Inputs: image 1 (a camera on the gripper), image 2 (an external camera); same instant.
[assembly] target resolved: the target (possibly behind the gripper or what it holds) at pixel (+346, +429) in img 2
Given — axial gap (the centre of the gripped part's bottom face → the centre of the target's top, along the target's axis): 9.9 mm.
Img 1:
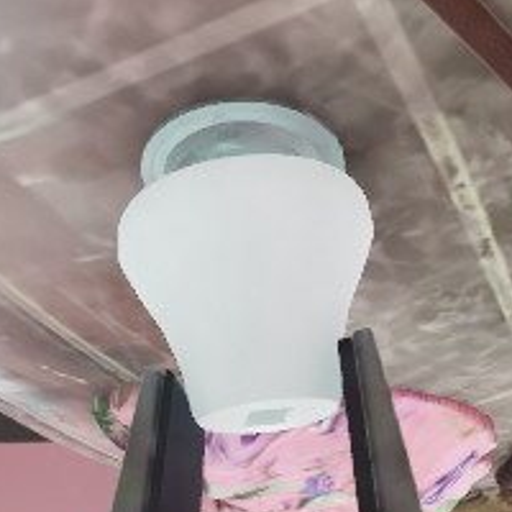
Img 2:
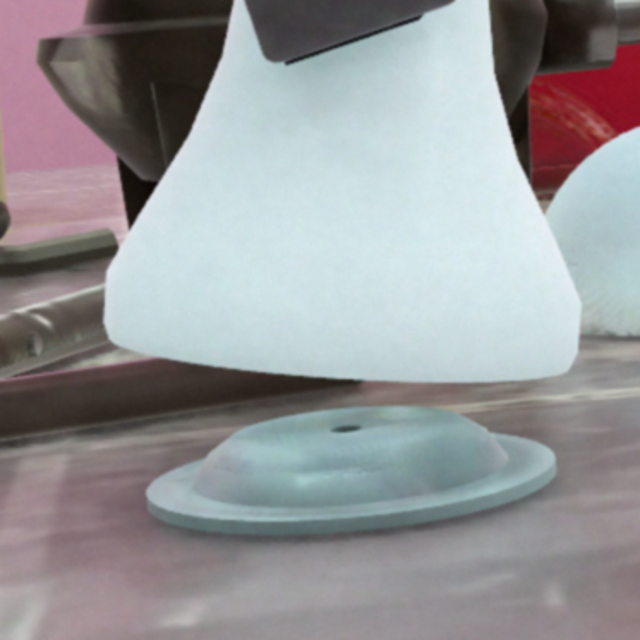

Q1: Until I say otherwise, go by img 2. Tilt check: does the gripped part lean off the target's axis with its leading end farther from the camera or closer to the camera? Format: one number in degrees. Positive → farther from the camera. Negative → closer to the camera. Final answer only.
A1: -2

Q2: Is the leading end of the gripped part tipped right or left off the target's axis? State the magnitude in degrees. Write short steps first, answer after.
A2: Leading end at [339, 350]
30 mm back along its center line: [355, 105]
If it were straight, that would be at [317, 106]
The difference has a component of 38.1 px right
At about 8.25 px/mm, that's 38.1 / 8.25 = 4.6 mm
Its back end leans asin(4.6 / 30) = 9° that way, so its leading end points left
Answer: Left, 9°

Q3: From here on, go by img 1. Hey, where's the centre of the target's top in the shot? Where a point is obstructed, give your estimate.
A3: [243, 192]

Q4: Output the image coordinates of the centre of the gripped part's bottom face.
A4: [243, 224]

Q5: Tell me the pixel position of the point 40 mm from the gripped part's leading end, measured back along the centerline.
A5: [264, 386]

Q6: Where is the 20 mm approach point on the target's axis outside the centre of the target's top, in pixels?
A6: [243, 259]

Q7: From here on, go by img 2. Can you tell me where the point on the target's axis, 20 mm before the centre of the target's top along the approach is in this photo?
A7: [331, 268]

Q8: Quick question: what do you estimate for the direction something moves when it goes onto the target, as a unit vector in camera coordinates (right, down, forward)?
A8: [0.09, 0.99, 0.14]

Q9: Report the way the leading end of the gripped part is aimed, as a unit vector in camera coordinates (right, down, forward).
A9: [-0.06, 0.99, 0.09]

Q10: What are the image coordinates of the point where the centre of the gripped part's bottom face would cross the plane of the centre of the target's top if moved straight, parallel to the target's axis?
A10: [346, 429]

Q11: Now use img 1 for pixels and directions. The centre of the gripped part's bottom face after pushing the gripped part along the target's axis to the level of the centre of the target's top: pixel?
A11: [243, 192]
